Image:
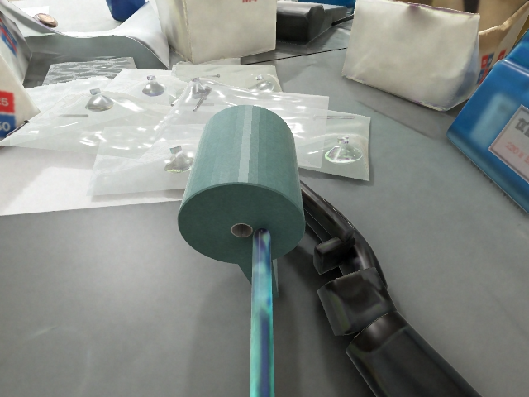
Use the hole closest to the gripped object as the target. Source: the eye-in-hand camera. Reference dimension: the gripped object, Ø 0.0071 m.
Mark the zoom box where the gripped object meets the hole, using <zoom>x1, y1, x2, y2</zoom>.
<zoom>220, 210, 320, 310</zoom>
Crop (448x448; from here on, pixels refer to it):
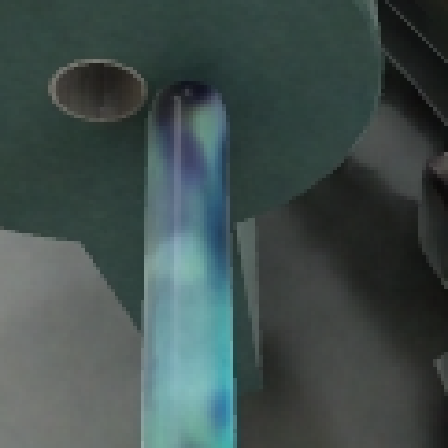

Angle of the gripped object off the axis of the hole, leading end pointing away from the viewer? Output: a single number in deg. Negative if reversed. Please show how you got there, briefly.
If it were straight, the gripped object would be seen about 52° from end-on
It's seen about 58° from end-on
Its back end leans 58 - 52 = 6° away from the viewer, so its leading end points toward the viewer
Answer: -6

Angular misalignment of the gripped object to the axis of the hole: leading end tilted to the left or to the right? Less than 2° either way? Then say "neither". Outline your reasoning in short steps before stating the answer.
Leading end at [187, 96]
20 mm back along its center line: [187, 304]
If it were straight, that would be at [185, 292]
The difference has a component of 3.6 px to the right
At about 12.3 px/mm, that's 3.6 / 12.3 = 0.3 mm
Its back end leans asin(0.3 / 20) = 1° that way, so its leading end points to the left
Answer: neither

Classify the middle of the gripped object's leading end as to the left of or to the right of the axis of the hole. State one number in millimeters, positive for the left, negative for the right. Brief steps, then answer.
Leading end at [187, 96], hole at [98, 91]
Gap along the axis ≈ 0.6 mm
Pushed straight in, it lands at [187, 91]
Its miss has a component of 88.7 px to the right
Scale that way ≈ 10.87 px/mm
Offset = 88.7 / 10.87 = 8.2 mm
Answer: -8.2

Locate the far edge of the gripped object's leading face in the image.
[185, 116]

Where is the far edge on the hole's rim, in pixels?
[98, 118]

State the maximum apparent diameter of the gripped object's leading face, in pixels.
75 px

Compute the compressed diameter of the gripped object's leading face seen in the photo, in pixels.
40 px
